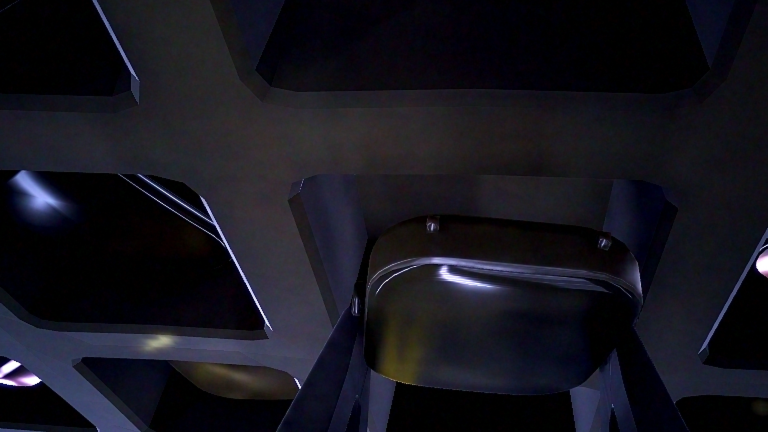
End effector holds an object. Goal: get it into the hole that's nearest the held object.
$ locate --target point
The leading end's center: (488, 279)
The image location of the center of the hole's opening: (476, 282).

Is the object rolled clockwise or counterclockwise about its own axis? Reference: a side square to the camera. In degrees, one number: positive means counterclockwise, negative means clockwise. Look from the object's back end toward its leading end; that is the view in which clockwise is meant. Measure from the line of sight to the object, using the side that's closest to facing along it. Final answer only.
-9
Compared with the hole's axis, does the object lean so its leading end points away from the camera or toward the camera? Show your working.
Leading end at (488, 279)
10 mm back along its center line: (488, 333)
If it were straight, that would be at (487, 332)
The difference has a component of 1.2 px away from the camera
At about 2.68 px/mm, that's 1.2 / 2.68 = 0.4 mm
Its back end leans asin(0.4 / 10) = 2° that way, so its leading end points toward the camera
So: toward
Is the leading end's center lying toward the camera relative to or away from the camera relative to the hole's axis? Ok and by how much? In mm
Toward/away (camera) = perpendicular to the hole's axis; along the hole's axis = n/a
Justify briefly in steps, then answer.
Leading end at (488, 279), hole at (476, 282)
Gap along the axis ≈ 5.4 mm
Pushed straight in, it lands at (489, 253)
Its miss has a component of 29.6 px toward the camera
Scale that way ≈ 2.81 px/mm
Offset = 29.6 / 2.81 = 10.5 mm
So: 10.5 mm toward
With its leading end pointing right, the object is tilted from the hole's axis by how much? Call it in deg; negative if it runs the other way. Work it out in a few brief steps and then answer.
Leading end at (488, 279)
10 mm back along its center line: (488, 333)
If it were straight, that would be at (487, 332)
The difference has a component of 1.1 px right
At about 6.15 px/mm, that's 1.1 / 6.15 = 0.2 mm
Its back end leans asin(0.2 / 10) = 1° that way, so its leading end points left
So: -1
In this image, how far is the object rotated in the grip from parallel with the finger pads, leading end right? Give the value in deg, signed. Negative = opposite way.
0
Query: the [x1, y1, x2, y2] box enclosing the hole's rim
[279, 173, 688, 361]
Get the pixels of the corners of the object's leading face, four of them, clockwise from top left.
(389, 199), (638, 223), (562, 338), (376, 321)
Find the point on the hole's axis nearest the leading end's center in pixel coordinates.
(475, 307)
